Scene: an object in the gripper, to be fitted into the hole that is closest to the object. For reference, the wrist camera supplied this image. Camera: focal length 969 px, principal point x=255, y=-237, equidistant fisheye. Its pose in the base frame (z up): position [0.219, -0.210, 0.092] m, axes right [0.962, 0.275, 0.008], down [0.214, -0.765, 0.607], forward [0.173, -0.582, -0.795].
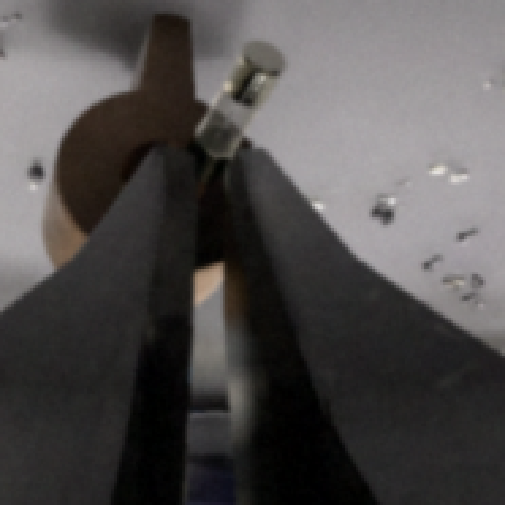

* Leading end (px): x=200, y=166
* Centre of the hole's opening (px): x=163, y=176
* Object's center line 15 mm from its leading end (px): x=249, y=84
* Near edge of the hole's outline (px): x=146, y=209
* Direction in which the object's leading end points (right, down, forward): [-0.37, 0.83, 0.41]
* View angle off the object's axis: 43°
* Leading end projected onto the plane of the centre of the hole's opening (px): x=179, y=207
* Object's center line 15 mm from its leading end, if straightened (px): x=234, y=100
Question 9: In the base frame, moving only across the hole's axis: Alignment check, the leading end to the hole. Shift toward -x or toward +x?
-x
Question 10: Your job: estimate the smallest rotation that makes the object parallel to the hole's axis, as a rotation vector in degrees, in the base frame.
[10, 0, 6]
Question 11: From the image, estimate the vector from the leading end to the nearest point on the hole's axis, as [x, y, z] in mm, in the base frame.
[-2.3, 0.0, -4.0]
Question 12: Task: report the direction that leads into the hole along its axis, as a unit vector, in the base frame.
[0.00, -1.00, 0.00]
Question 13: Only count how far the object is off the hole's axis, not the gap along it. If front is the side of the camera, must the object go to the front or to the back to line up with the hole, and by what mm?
To the back, 3.0 mm.
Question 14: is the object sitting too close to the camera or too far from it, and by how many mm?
too close to the camera, 3.0 mm
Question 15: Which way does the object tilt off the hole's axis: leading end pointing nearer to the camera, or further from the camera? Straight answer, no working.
Nearer
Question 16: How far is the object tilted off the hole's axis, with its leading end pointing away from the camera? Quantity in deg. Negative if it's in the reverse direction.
-12
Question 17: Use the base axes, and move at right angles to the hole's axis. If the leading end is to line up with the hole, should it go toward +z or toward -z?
-z
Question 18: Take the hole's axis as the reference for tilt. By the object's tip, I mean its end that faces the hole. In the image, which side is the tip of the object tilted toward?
Left
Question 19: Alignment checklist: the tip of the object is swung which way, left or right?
left
